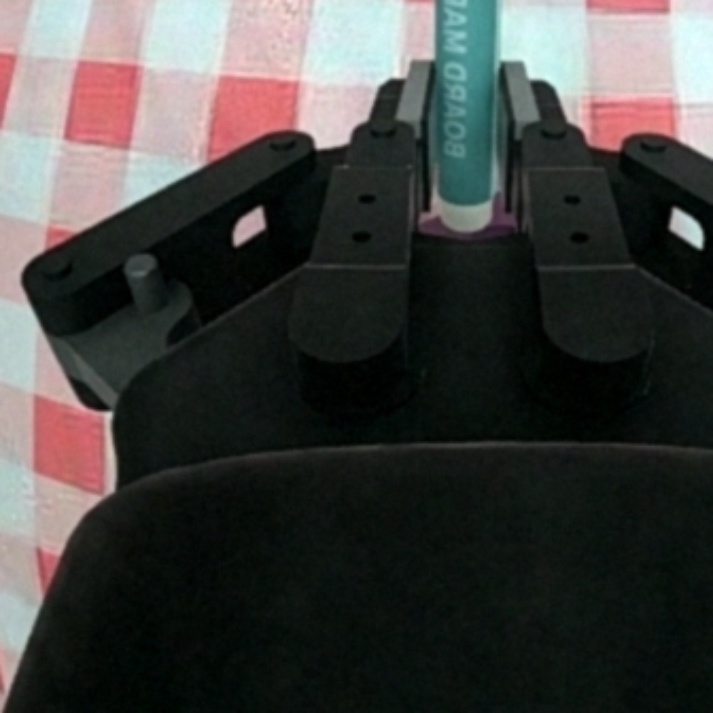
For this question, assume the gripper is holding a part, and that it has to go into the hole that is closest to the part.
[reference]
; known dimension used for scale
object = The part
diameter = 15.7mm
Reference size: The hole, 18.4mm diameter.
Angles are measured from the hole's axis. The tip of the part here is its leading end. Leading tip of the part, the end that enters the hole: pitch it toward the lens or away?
Toward the lens

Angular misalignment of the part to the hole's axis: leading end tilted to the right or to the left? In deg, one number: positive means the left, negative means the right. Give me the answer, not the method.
0

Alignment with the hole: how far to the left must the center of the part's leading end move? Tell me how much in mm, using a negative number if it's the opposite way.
-10

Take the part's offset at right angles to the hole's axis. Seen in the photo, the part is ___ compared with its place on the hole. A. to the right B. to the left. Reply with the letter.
B

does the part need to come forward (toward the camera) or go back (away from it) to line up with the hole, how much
back, 3 mm

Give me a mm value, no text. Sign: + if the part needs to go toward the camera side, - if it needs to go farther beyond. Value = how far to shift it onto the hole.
-3
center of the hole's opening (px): (502, 238)
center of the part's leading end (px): (466, 218)
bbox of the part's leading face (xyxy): [440, 204, 491, 234]
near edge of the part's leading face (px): (465, 234)
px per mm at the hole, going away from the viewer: 1.5
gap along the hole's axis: 7 mm
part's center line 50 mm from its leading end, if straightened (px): (467, 37)
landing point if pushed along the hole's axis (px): (465, 241)
